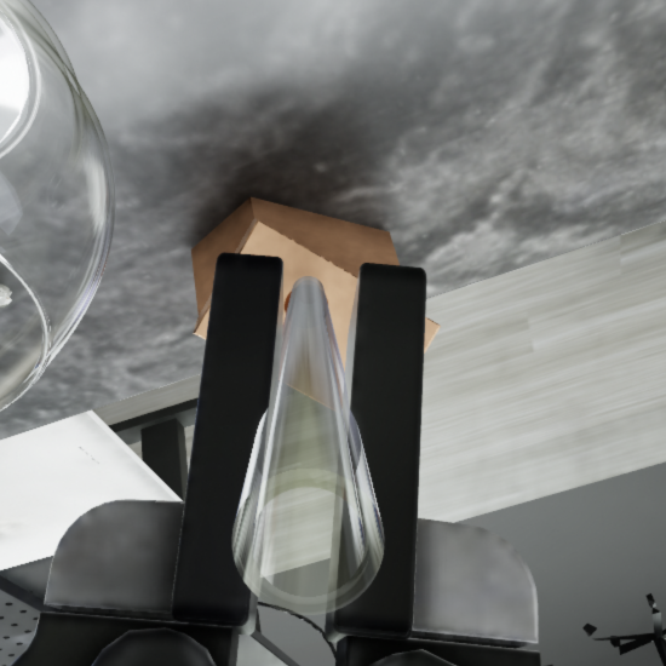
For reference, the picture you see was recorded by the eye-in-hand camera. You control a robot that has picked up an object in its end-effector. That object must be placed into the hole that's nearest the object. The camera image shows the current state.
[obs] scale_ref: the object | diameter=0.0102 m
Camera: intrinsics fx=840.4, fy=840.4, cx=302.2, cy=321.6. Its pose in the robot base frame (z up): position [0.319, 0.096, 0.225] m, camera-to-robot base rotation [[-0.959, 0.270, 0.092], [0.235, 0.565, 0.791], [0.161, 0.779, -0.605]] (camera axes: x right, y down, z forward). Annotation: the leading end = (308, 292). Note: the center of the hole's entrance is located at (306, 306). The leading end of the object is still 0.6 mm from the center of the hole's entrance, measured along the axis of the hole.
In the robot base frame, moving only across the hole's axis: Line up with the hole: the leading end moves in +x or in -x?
+x
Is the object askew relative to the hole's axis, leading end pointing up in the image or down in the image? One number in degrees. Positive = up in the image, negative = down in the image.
-1
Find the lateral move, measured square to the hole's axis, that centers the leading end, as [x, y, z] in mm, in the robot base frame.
[1.7, 3.0, 3.2]
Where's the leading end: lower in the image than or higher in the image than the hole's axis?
Higher
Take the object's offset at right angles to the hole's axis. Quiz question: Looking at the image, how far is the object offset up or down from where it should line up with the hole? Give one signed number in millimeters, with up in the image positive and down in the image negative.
+4.6 mm
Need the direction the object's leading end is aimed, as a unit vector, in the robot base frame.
[0.05, 0.72, -0.69]
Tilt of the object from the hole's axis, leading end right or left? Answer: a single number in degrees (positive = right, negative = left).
+5
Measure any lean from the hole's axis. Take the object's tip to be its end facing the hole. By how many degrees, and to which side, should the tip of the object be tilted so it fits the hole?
5° to the left
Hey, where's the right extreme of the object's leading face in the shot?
(324, 292)
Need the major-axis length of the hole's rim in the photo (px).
44 px
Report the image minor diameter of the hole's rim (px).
44 px
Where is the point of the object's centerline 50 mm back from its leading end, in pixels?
(308, 307)
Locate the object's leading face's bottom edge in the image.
(308, 308)
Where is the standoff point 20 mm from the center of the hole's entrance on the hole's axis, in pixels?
(312, 314)
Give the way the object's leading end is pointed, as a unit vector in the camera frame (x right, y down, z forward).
[0.01, -0.12, 0.99]
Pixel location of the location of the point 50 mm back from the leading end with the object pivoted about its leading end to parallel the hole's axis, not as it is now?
(325, 311)
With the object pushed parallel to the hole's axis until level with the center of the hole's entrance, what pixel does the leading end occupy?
(307, 291)
